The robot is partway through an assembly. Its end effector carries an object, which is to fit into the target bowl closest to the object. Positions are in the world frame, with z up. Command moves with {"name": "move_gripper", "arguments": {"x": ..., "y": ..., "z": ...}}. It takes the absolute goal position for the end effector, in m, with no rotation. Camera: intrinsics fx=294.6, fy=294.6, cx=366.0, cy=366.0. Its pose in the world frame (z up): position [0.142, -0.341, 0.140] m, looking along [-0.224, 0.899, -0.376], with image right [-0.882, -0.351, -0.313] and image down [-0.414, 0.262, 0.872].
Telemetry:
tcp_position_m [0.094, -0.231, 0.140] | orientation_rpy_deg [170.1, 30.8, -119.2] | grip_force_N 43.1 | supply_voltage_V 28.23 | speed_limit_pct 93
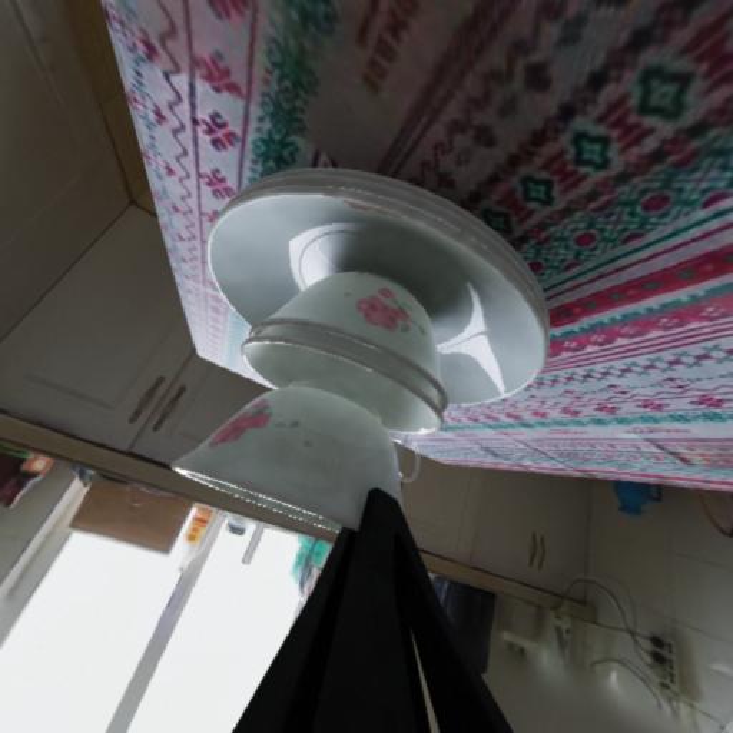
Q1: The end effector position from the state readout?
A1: [0.094, -0.231, 0.140]
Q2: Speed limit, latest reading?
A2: 93%
